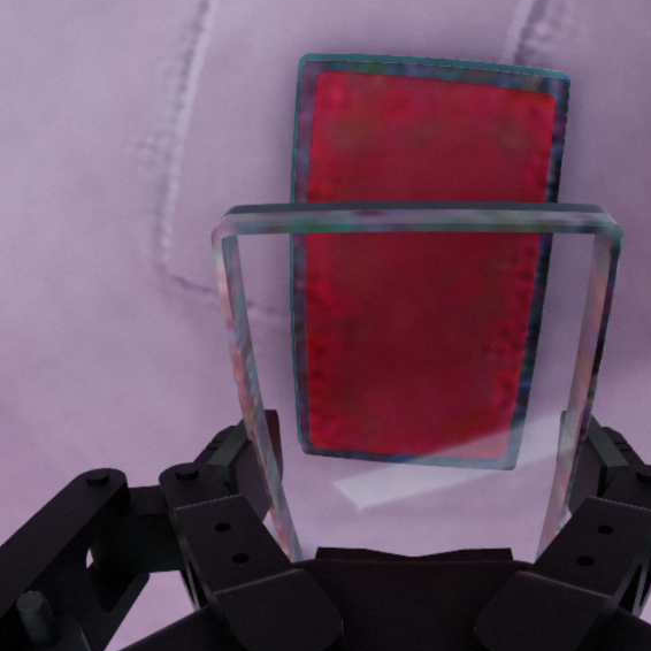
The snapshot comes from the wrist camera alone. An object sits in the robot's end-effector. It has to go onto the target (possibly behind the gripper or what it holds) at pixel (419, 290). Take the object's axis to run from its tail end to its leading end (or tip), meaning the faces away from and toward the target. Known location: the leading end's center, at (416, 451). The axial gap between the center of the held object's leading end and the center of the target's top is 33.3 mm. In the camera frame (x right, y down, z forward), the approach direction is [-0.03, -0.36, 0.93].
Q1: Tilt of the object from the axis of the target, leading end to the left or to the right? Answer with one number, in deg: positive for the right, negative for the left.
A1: 0

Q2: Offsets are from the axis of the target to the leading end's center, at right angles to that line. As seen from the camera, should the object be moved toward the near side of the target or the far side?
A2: near

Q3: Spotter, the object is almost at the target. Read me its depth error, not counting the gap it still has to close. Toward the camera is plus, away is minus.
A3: -30.8 mm

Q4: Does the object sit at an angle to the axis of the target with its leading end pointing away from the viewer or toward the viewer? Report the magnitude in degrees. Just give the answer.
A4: 9° toward

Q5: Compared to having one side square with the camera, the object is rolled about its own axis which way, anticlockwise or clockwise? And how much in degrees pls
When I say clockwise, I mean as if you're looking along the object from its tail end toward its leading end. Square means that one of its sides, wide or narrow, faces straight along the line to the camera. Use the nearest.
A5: 1° anticlockwise

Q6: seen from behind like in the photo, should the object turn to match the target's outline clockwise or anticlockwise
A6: clockwise

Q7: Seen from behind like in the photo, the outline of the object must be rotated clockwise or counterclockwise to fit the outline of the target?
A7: clockwise

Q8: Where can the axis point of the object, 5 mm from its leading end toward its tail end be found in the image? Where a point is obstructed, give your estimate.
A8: (415, 465)

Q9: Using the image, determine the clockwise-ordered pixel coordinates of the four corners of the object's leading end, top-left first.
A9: (216, 205), (611, 204), (536, 583), (302, 584)

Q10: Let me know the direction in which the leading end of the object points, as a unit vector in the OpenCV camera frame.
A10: [-0.03, -0.51, 0.86]

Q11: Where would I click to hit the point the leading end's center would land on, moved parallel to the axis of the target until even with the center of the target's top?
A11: (416, 387)
